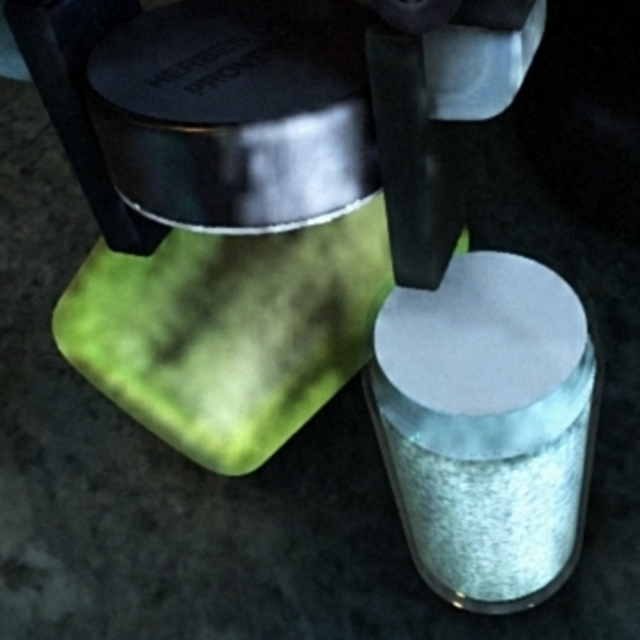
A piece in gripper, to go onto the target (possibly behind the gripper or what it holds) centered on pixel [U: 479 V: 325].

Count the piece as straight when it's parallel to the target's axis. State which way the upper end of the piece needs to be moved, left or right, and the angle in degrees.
Left, 5 degrees
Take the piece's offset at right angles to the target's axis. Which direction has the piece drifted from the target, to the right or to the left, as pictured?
It has drifted to the left.
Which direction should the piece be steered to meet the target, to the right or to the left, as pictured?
It should be steered to the right.
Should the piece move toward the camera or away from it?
toward
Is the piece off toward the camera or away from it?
away
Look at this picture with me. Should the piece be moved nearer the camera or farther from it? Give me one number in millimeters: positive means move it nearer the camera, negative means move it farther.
+19 mm
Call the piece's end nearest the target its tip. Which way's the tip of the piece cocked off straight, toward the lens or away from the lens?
Toward
